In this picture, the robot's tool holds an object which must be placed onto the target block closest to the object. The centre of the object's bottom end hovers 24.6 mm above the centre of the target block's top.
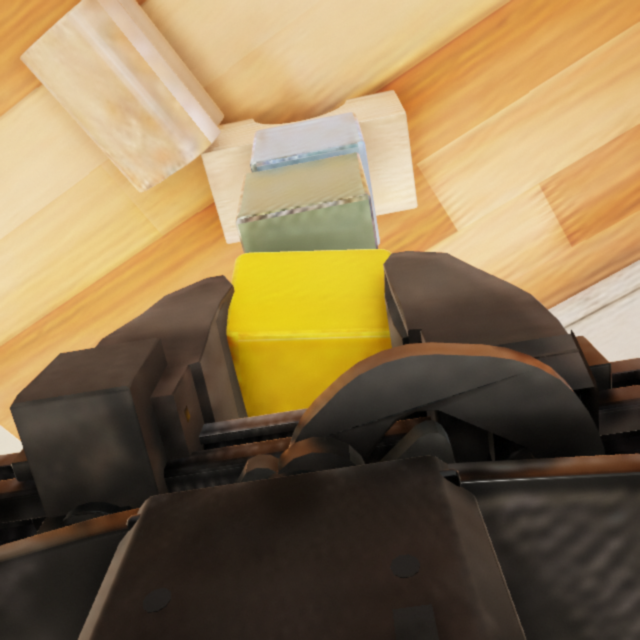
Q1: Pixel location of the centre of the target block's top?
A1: (314, 266)
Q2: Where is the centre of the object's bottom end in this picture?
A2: (315, 317)
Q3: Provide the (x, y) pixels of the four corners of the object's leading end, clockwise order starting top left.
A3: (236, 250), (391, 246), (386, 376), (248, 380)
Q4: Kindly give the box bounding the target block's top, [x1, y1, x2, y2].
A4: [233, 193, 389, 332]
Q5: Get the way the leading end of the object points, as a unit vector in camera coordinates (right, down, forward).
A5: [-0.03, -0.52, 0.86]
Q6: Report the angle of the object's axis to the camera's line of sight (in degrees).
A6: 31
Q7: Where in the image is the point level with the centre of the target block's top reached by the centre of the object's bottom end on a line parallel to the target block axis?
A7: (312, 260)
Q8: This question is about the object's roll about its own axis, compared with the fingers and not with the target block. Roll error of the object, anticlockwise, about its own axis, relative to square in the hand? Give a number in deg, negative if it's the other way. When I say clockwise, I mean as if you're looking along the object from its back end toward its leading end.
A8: -9
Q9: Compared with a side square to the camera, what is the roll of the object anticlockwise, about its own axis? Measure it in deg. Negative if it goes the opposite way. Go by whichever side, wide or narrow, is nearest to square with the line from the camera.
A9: -1
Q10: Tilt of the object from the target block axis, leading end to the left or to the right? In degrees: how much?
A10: 0°
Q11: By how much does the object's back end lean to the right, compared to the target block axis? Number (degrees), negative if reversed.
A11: 0
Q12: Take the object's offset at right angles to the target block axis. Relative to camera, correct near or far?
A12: Far
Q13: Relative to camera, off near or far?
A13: Near
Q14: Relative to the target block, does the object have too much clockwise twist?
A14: Yes.
